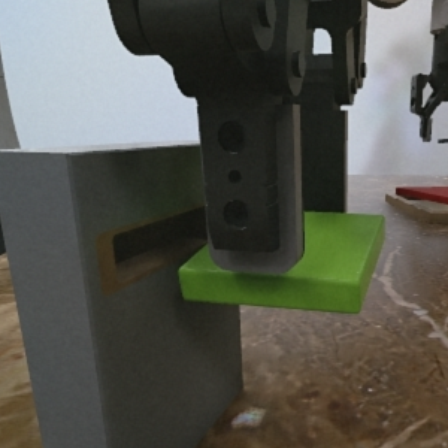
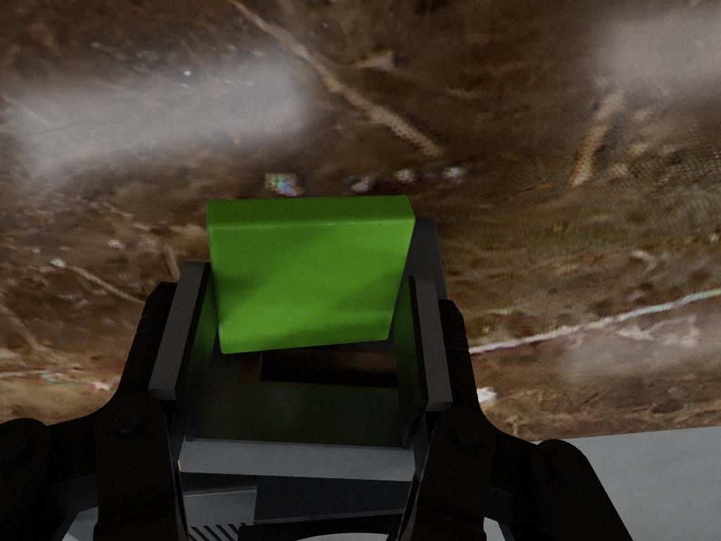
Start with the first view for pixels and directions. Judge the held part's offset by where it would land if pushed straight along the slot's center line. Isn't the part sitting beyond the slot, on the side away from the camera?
Yes
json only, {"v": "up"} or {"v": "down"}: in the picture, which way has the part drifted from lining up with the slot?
{"v": "down"}
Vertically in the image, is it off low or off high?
Low
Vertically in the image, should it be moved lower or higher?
Higher
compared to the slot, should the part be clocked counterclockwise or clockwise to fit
clockwise
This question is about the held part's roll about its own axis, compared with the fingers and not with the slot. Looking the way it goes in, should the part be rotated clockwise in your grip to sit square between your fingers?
Yes
